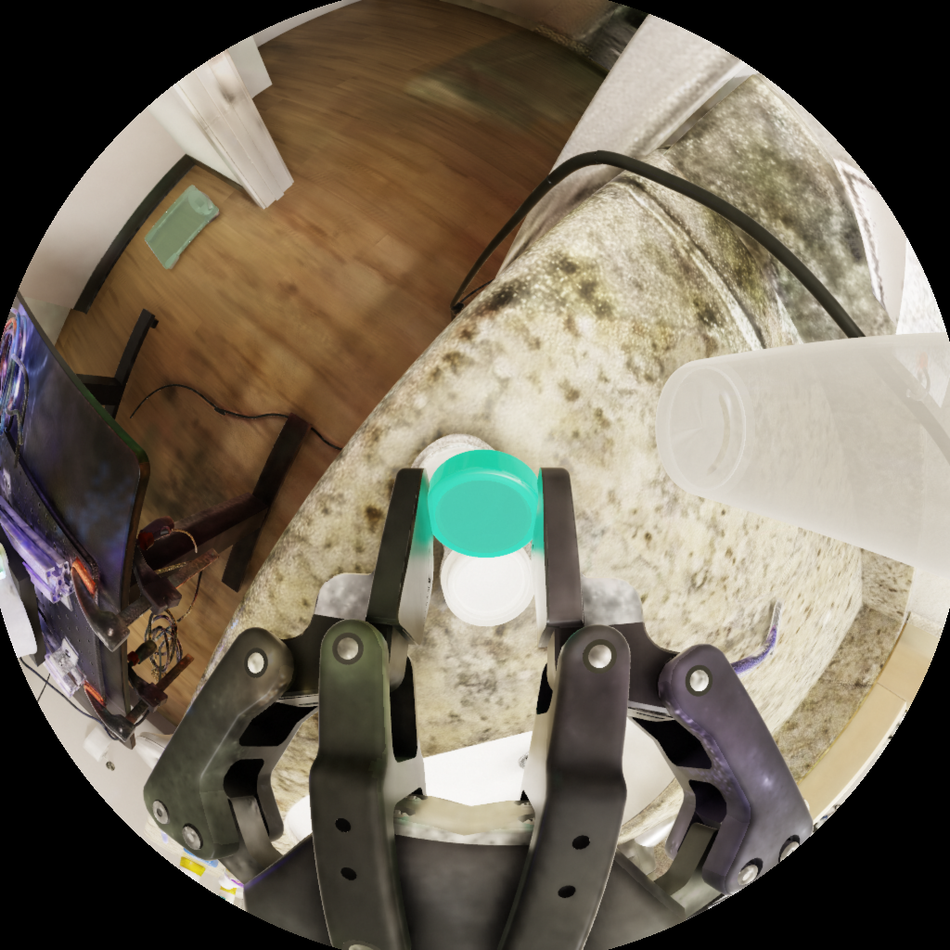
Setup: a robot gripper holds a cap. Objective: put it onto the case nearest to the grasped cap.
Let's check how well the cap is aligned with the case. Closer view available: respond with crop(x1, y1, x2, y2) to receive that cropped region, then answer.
crop(320, 380, 560, 620)
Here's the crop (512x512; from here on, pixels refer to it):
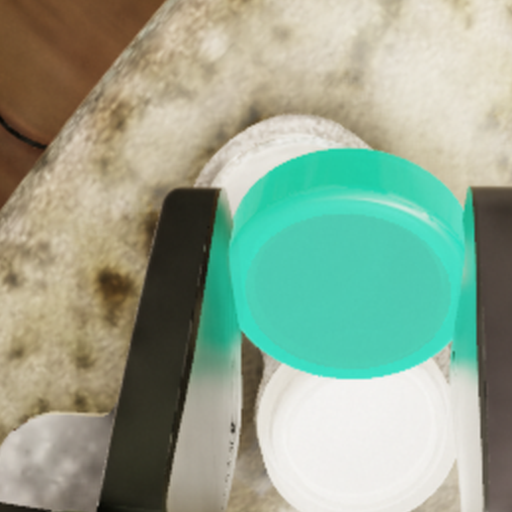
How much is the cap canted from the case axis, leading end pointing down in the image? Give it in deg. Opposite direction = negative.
-26
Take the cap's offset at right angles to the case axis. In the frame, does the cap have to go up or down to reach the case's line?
It has to go up in the frame.
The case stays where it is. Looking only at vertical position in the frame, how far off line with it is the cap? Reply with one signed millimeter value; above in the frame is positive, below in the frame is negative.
-1 mm
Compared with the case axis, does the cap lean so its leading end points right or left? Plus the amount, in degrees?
right, 11°
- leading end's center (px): [350, 253]
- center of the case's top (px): [298, 234]
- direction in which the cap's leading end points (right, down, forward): [0.06, -0.56, 0.83]
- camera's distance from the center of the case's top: 10.1 cm
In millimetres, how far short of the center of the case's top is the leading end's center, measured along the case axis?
Can't tell exactly from nearly end-on: roughly 2 to 13 mm. A side view would settle it.
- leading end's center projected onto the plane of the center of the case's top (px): [338, 238]
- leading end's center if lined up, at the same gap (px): [306, 249]
